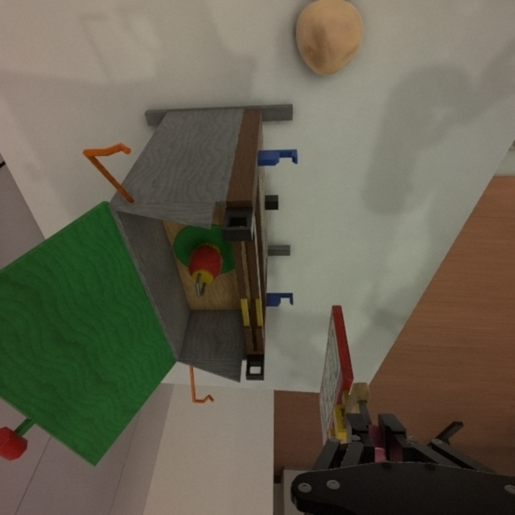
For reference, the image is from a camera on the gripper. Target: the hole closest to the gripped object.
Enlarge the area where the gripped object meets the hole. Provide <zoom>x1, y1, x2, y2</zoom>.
<zoom>300, 370, 400, 470</zoom>
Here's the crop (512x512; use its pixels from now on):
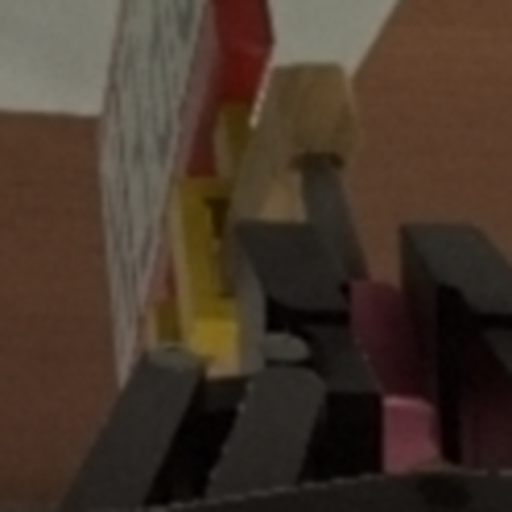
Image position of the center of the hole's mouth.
[315, 163]
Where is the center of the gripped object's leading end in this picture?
[314, 157]
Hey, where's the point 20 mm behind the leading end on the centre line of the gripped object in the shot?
[356, 322]
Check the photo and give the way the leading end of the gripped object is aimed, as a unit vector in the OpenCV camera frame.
[0.05, -0.50, 0.86]
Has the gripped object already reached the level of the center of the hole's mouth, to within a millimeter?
yes
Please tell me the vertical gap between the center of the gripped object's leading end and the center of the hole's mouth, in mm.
0.8
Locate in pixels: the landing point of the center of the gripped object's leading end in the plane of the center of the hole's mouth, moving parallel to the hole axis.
[312, 150]
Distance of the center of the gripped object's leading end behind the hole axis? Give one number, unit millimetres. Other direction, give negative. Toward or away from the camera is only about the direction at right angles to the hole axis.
-3.6
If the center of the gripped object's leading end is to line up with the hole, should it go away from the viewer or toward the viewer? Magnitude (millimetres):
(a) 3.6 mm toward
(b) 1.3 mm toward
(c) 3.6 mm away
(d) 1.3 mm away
c
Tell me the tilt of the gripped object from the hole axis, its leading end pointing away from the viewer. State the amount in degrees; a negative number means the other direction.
13
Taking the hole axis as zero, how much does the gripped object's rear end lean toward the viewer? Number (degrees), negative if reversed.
13
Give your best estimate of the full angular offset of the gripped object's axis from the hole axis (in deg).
13
